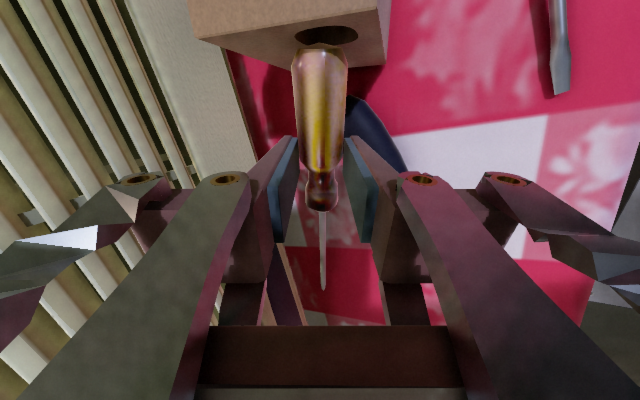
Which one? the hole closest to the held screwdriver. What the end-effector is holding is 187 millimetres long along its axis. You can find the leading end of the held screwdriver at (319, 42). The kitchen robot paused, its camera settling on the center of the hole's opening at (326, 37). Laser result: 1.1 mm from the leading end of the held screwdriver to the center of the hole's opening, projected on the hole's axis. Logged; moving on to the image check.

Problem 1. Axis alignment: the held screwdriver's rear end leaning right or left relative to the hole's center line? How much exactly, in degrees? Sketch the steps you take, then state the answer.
Leading end at (319, 42)
50 mm back along its center line: (321, 158)
If it were straight, that would be at (322, 166)
The difference has a component of 1.3 px left
At about 1.92 px/mm, that's 1.3 / 1.92 = 0.7 mm
Its rear end leans asin(0.7 / 50) = 1° that way, so its leading end points right
Answer: Left, 1°
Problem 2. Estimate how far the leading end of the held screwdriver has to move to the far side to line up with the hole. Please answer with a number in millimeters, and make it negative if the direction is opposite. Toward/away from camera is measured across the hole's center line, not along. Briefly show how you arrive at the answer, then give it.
Leading end at (319, 42), hole at (326, 37)
Gap along the axis ≈ 1.1 mm
Pushed straight in, it lands at (319, 39)
Its miss has a component of 1.3 px to the far side
Scale that way ≈ 0.8 px/mm
Offset = 1.3 / 0.8 = 1.6 mm
Answer: -1.6
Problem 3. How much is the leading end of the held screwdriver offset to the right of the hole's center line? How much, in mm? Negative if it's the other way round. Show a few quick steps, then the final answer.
Leading end at (319, 42), hole at (326, 37)
Gap along the axis ≈ 1.1 mm
Pushed straight in, it lands at (319, 39)
Its miss has a component of 7.3 px left
Scale that way ≈ 2.56 px/mm
Offset = 7.3 / 2.56 = 2.9 mm
Answer: -2.9
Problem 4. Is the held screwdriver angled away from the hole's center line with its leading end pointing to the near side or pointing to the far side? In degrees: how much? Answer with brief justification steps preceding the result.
If it were straight, the held screwdriver would be seen about 76° from end-on
It's seen about 90° from end-on
Its rear end leans 90 - 76 = 14° to the far side, so its leading end points to the near side
Answer: Near side, 14°
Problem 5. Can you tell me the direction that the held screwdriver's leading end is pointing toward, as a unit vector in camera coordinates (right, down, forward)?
[-0.02, -0.79, -0.61]
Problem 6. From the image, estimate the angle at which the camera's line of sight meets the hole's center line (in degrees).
76°
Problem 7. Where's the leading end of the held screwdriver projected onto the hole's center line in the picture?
(326, 41)
